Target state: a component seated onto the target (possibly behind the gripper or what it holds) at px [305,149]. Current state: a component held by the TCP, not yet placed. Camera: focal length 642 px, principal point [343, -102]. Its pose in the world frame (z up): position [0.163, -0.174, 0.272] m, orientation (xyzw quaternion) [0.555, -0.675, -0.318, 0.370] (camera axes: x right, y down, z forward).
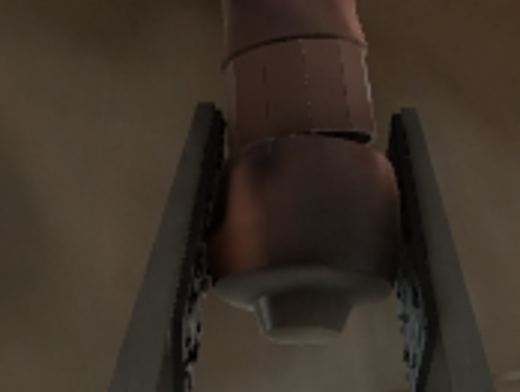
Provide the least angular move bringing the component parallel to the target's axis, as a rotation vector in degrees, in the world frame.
[6, -14, 0]
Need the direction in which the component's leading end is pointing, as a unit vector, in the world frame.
[-0.25, -0.11, -0.96]
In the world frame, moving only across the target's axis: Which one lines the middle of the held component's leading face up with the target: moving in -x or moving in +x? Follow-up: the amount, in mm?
Can't tell exactly from this view: somewhere between 7 mm -x and 5 mm +x. I'd look again from closer, or from another side.
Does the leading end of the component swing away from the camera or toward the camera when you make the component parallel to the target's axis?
toward
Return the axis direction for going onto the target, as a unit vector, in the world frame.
[0.00, 0.00, -1.00]
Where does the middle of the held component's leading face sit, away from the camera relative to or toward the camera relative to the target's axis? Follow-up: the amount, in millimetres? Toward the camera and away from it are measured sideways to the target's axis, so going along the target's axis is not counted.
Hard to tell from this view: probably between 14 mm toward and 1 mm away. I'd look again from closer, or from another side.
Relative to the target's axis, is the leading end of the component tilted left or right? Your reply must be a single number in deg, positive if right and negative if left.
8
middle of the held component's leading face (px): [307, 174]
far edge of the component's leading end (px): [308, 207]
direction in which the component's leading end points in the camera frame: [-0.01, -0.70, 0.71]
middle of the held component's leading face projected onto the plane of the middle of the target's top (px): [304, 147]
